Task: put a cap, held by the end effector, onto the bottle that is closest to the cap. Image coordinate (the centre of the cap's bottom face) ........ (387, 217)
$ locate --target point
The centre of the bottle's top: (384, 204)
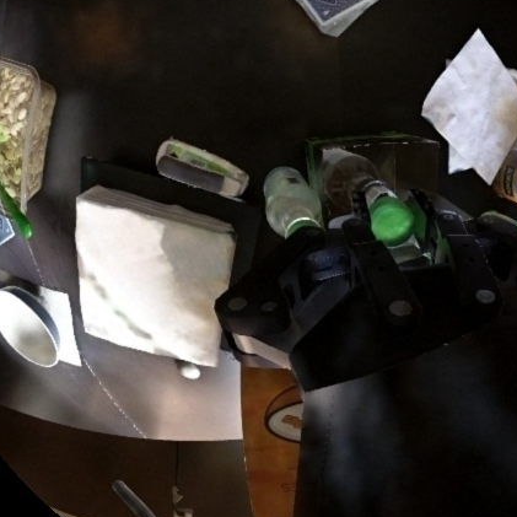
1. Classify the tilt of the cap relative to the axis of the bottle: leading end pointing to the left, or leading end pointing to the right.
right
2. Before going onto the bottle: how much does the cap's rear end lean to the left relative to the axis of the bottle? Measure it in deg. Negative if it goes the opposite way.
15
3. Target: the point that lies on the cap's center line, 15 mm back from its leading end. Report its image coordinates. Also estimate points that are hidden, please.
(392, 226)
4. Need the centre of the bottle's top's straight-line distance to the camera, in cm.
20.0 cm
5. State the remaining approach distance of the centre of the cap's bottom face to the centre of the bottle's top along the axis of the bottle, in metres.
0.0266 m
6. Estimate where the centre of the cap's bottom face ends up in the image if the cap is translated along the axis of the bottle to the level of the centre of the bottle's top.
(370, 204)
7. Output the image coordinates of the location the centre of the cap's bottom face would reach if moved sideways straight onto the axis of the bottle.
(402, 218)
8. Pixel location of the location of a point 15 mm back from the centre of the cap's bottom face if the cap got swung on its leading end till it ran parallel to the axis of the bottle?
(399, 226)
